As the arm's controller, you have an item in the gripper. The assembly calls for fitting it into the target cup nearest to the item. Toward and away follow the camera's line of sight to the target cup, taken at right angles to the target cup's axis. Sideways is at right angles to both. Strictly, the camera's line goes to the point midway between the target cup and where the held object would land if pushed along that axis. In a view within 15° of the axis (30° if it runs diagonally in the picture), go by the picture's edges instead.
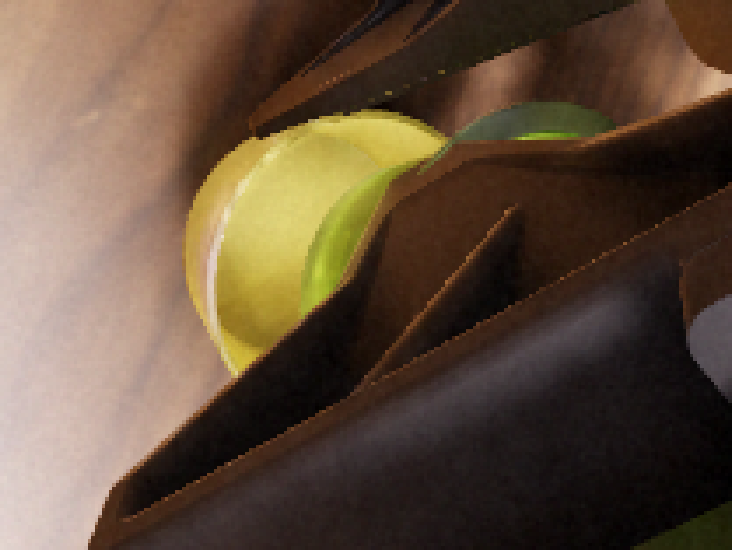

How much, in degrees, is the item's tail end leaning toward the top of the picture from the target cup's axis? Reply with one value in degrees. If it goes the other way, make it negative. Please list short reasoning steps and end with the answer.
Leading end at [408, 288]
10 mm back along its center line: [445, 292]
If it were straight, that would be at [438, 301]
The difference has a component of 10.1 px toward the top of the picture
At about 6.85 px/mm, that's 10.1 / 6.85 = 1.5 mm
Its tail end leans asin(1.5 / 10) = 9° that way, so its leading end points toward the bottom of the picture
Final answer: 9
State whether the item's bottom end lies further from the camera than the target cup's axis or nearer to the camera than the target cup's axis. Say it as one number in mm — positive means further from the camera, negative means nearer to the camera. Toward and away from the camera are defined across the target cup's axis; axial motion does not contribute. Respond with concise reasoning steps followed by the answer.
Leading end at [408, 288], target cup at [361, 267]
Gap along the axis ≈ 12.7 mm
Pushed straight in, it lands at [373, 273]
Its miss has a component of 13.3 px further from the camera
Scale that way ≈ 5.36 px/mm
Offset = 13.3 / 5.36 = 2.5 mm
Final answer: 2.5
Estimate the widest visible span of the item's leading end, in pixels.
257
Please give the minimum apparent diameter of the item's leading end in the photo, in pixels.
206
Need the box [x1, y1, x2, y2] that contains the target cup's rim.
[215, 119, 489, 418]
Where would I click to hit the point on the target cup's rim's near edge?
[231, 211]
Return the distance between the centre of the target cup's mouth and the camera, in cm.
21.8 cm
